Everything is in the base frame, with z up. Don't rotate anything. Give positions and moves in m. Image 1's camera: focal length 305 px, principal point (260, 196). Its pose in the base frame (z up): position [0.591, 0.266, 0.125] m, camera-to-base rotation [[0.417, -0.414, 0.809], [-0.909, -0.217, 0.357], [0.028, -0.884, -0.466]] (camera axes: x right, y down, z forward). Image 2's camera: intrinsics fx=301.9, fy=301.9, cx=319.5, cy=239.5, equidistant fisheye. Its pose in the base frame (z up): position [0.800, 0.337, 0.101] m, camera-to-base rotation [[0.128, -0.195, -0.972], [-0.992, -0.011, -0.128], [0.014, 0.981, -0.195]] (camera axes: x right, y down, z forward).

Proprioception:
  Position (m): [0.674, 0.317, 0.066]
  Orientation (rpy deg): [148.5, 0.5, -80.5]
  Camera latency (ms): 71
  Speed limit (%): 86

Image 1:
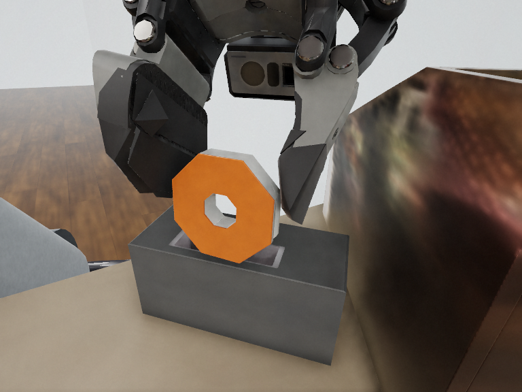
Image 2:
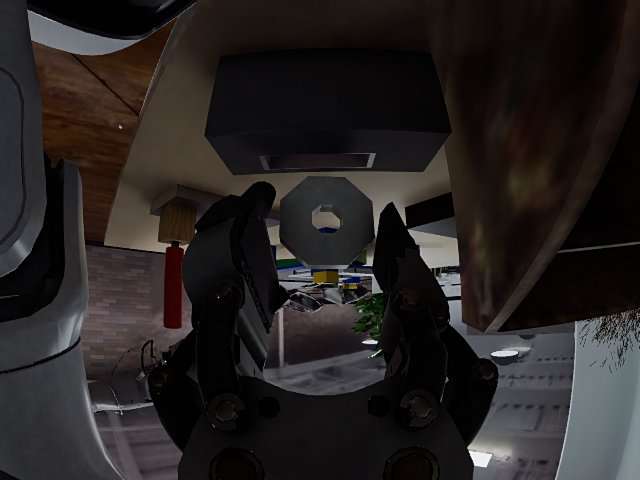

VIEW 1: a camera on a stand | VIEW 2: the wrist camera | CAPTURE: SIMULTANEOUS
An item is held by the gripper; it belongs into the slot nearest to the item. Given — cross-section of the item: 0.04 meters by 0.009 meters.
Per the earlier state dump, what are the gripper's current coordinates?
[0.674, 0.317, 0.066]

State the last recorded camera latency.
71 ms
